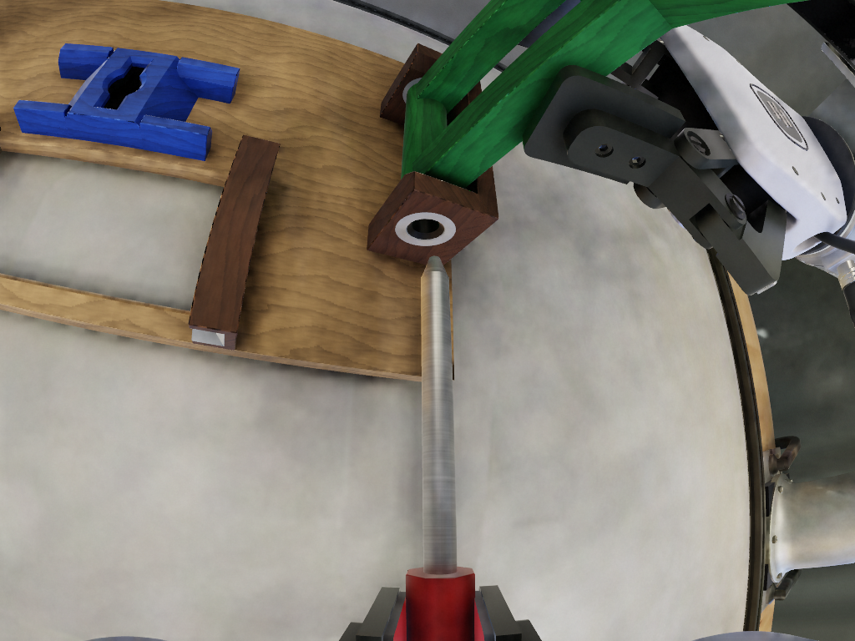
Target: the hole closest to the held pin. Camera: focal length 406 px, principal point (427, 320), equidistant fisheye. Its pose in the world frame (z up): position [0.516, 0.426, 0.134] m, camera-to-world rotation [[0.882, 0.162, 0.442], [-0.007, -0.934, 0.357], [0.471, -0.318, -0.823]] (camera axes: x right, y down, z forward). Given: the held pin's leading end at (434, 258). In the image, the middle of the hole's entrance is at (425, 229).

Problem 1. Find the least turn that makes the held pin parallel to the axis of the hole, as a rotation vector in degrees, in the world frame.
[4, 0, 1]
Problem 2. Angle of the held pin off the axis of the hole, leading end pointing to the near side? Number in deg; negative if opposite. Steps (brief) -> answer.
Leading end at (434, 258)
50 mm back along its center line: (437, 407)
If it were straight, that would be at (436, 409)
The difference has a component of 1.6 px to the near side
At about 0.48 px/mm, that's 1.6 / 0.48 = 3.3 mm
Its rear end leans asin(3.3 / 50) = 4° that way, so its leading end points to the far side
Final answer: -4
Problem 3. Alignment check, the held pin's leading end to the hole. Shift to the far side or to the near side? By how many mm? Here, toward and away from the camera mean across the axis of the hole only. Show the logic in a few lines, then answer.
Leading end at (434, 258), hole at (425, 229)
Gap along the axis ≈ 11.5 mm
Pushed straight in, it lands at (434, 229)
Its miss has a component of 0.0 px to the far side
Scale that way ≈ 1.57 px/mm
Offset = 0.0 / 1.57 = 0.0 mm
Final answer: 0.0 mm
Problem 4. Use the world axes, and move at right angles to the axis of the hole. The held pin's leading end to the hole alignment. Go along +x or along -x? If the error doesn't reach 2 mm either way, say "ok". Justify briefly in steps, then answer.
Move right ≈ -3.0 mm, along [0.88, 0.00, 0.48]
Move to the far side ≈ 0.0 mm, along [0.48, 0.01, -0.88]
x: -3.0 × 0.88 + 0.0 × 0.48 = -2.6 mm
Final answer: -x
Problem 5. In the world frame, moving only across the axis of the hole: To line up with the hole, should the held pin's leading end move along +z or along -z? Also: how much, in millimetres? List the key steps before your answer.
Move right ≈ -3.0 mm, along [0.88, 0.00, 0.48]
Move to the far side ≈ 0.0 mm, along [0.48, 0.01, -0.88]
z: -3.0 × 0.48 + 0.0 × -0.88 = -1.4 mm
Final answer: 1.4 mm -z
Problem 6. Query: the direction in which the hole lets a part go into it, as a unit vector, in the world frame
[0.00, 1.00, 0.01]
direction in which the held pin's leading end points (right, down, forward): [-0.01, -0.91, 0.41]
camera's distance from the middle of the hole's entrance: 14.2 cm
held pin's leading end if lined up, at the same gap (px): (425, 258)
